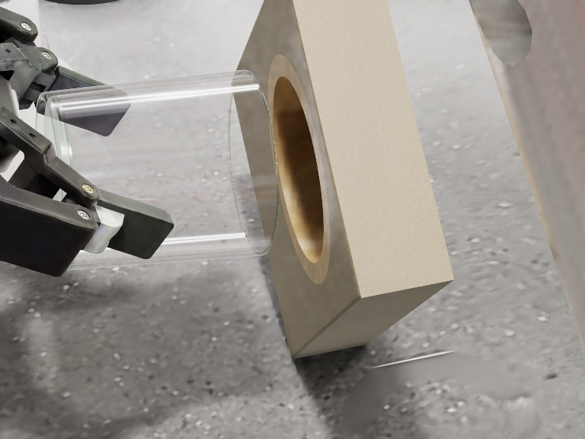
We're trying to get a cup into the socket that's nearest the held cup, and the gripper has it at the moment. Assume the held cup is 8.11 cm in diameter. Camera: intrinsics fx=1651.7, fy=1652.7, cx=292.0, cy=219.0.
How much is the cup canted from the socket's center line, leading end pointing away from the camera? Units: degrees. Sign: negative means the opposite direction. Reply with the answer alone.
4

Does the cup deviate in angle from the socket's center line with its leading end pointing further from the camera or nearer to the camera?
Further

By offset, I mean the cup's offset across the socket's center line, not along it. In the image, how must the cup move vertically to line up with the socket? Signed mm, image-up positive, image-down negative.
-6.4 mm

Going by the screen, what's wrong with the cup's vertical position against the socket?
It's high

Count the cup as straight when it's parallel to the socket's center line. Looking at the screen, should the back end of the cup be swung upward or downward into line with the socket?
downward

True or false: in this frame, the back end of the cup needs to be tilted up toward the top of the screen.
False

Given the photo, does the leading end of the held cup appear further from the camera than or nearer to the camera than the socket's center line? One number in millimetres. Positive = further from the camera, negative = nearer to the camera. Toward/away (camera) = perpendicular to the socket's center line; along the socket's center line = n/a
0.2
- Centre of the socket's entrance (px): (297, 170)
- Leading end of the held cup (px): (254, 162)
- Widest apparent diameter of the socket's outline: 189 px
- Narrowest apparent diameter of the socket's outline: 39 px
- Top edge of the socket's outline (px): (280, 76)
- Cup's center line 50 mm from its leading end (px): (142, 173)
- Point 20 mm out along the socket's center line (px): (253, 178)
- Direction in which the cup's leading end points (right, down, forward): [0.96, -0.10, 0.27]

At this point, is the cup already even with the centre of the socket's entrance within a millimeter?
No
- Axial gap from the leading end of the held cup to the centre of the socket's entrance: 18.1 mm
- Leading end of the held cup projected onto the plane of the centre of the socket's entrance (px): (294, 155)
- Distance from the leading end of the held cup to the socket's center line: 6.5 mm
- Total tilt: 6°
